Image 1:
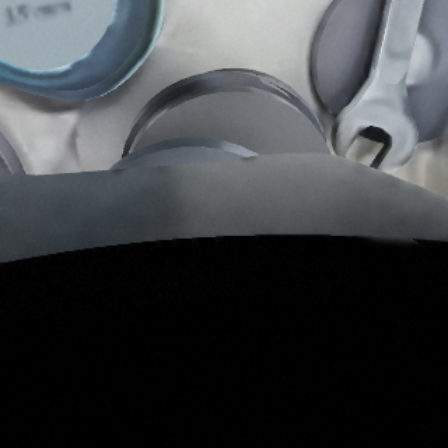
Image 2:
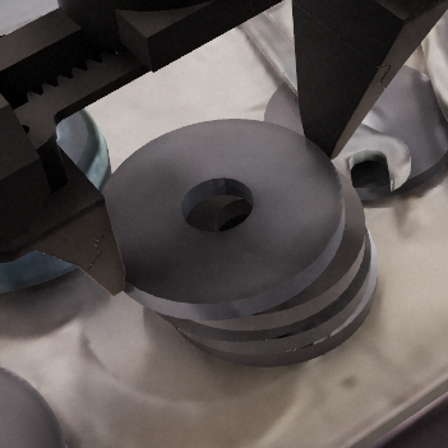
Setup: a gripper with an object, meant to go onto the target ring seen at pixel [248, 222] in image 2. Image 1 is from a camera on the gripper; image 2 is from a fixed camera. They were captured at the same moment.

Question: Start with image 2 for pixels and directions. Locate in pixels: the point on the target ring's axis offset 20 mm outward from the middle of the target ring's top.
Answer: (245,179)

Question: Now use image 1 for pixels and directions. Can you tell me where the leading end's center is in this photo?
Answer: (193,245)

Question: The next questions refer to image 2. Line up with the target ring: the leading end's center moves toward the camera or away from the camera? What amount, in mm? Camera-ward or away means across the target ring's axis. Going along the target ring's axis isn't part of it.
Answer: away, 14 mm

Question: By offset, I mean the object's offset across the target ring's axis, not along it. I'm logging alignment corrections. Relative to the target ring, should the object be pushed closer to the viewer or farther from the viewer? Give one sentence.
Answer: It should be pushed farther from the viewer.

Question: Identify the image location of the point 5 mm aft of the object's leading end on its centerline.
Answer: (218,210)

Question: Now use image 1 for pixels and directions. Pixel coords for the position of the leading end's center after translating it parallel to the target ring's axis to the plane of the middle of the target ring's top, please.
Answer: (188,215)

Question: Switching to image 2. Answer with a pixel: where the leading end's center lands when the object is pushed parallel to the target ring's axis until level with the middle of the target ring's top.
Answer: (224,258)

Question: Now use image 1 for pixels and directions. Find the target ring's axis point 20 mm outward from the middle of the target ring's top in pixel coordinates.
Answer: (239,225)

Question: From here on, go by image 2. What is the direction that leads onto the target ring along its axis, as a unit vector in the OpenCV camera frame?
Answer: [0.08, 0.70, 0.71]

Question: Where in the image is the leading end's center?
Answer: (220,221)

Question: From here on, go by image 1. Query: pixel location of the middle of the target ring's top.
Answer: (228,192)

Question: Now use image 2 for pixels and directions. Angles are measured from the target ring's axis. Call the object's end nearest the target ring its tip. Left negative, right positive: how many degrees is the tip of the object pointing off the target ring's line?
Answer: 4°

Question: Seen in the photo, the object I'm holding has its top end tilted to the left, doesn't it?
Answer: Yes

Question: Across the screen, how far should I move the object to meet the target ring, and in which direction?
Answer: 8 mm to the right

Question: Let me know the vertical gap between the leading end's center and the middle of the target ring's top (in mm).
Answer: 17 mm

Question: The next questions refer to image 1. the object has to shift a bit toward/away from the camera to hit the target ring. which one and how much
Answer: toward, 6 mm

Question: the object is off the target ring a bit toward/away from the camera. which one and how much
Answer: away, 6 mm
